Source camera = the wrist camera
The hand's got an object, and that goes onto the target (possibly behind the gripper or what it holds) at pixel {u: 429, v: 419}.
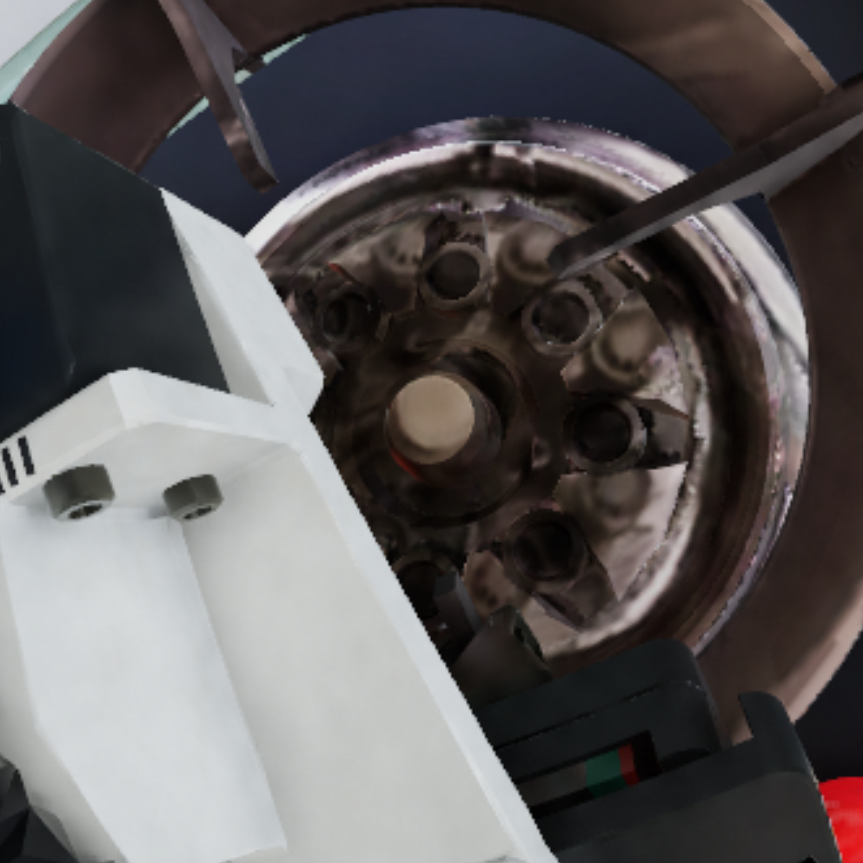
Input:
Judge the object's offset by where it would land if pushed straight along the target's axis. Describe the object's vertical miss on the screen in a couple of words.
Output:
Too far up

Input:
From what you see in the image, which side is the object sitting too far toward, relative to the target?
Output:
The right

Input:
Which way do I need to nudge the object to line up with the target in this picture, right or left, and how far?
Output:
Left, 2.2 mm

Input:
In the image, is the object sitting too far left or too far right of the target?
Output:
Right

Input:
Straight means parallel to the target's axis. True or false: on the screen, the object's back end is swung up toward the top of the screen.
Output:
False

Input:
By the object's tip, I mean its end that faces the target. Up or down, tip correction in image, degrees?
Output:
Down 14°

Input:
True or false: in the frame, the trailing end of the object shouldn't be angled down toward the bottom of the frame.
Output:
True
